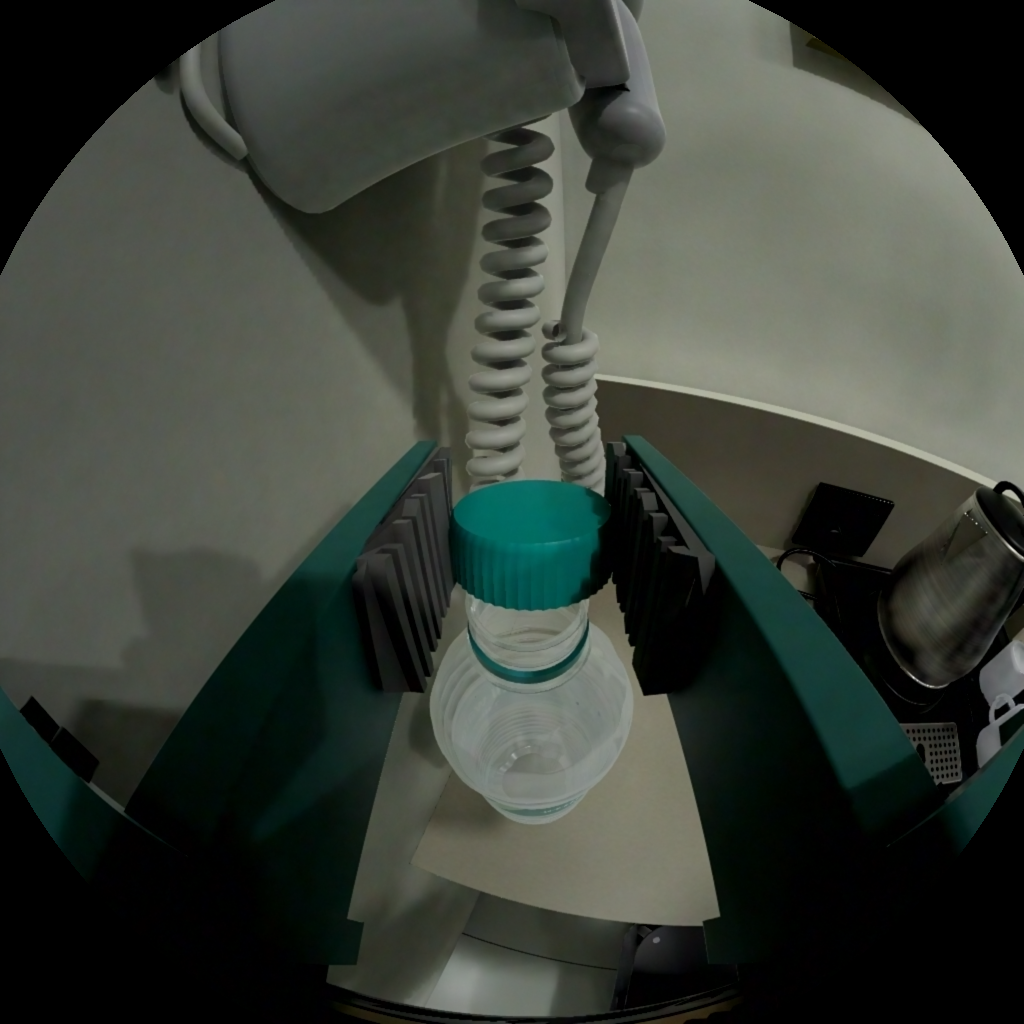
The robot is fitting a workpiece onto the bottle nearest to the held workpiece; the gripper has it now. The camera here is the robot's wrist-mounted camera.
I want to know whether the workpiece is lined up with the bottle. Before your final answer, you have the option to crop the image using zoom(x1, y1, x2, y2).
zoom(410, 420, 710, 720)
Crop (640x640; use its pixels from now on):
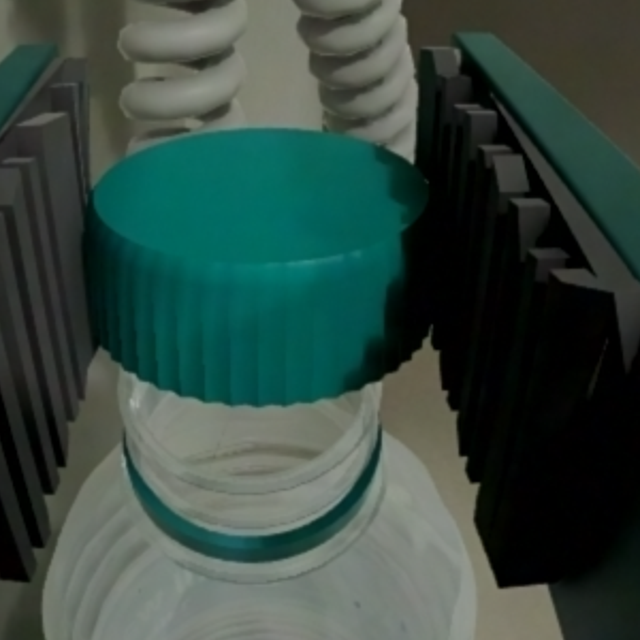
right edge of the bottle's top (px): [382, 366]
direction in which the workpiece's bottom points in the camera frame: [0.04, 0.91, 0.41]
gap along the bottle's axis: 12 mm
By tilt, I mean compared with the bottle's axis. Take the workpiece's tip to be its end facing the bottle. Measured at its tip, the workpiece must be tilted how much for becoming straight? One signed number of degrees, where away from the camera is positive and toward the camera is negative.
+18°
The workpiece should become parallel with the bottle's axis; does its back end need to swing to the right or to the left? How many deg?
left, 1 deg
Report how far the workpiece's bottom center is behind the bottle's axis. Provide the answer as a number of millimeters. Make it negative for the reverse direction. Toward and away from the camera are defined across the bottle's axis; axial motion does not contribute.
0
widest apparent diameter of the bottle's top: 266 px
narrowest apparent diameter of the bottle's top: 213 px
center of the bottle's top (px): [249, 373]
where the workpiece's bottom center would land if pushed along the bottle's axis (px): [264, 375]
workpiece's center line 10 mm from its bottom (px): [261, 204]
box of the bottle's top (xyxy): [116, 275, 382, 491]
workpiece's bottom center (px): [262, 301]
